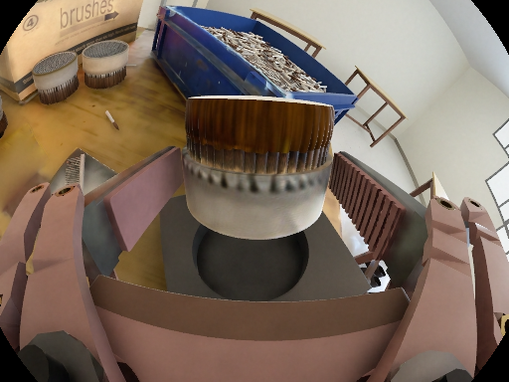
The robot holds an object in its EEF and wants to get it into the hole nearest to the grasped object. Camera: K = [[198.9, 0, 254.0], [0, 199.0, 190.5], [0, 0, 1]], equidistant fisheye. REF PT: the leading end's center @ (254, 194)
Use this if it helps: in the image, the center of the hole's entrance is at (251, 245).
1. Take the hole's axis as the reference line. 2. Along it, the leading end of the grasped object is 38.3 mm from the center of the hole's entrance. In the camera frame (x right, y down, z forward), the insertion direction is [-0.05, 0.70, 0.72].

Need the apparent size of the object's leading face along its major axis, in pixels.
135
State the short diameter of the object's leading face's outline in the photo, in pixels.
71
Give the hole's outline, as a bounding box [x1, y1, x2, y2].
[192, 200, 309, 302]
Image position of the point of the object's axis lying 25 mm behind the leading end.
(257, 155)
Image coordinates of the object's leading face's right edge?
(319, 198)
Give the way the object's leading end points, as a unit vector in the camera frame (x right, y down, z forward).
[-0.05, 0.88, 0.47]
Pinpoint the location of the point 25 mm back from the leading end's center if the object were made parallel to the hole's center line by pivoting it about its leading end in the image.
(257, 161)
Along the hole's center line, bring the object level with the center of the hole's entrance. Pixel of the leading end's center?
(252, 229)
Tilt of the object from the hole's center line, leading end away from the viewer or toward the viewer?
toward
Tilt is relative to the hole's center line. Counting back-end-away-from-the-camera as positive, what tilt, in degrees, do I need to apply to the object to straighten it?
-17 degrees
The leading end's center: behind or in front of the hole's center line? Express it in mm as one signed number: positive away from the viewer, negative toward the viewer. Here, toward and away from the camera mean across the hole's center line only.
13.8
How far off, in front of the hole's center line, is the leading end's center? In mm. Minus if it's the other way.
-13.8
